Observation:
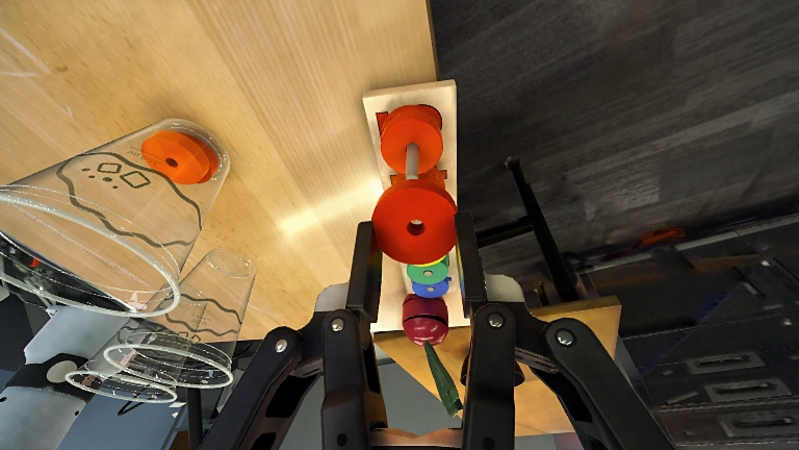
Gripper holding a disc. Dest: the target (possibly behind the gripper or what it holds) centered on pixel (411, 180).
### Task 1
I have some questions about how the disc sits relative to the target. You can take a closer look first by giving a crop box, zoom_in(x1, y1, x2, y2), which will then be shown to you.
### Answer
zoom_in(330, 120, 470, 260)
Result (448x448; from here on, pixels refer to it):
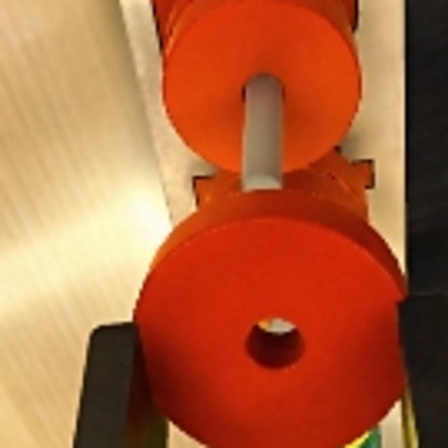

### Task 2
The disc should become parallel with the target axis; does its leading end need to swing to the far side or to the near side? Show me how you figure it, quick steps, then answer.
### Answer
Leading end at (274, 312)
10 mm back along its center line: (271, 349)
If it were straight, that would be at (273, 365)
The difference has a component of 14.0 px to the near side
At about 5.33 px/mm, that's 14.0 / 5.33 = 2.6 mm
Its back end leans asin(2.6 / 10) = 15° that way, so its leading end points to the far side
Answer: near side

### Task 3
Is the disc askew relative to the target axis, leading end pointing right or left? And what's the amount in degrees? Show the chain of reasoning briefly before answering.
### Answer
Leading end at (274, 312)
10 mm back along its center line: (271, 349)
If it were straight, that would be at (273, 365)
The difference has a component of 3.2 px left
At about 7.69 px/mm, that's 3.2 / 7.69 = 0.4 mm
Its back end leans asin(0.4 / 10) = 2° that way, so its leading end points right
Answer: right, 2 degrees

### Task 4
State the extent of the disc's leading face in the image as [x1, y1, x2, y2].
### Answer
[143, 186, 408, 421]

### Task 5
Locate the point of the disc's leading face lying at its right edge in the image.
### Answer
(408, 317)

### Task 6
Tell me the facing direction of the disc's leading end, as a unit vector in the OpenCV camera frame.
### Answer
[0.09, -0.49, 0.87]

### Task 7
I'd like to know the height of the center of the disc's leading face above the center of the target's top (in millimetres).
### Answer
27.8 mm

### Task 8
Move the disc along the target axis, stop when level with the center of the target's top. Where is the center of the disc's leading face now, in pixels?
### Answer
(275, 193)
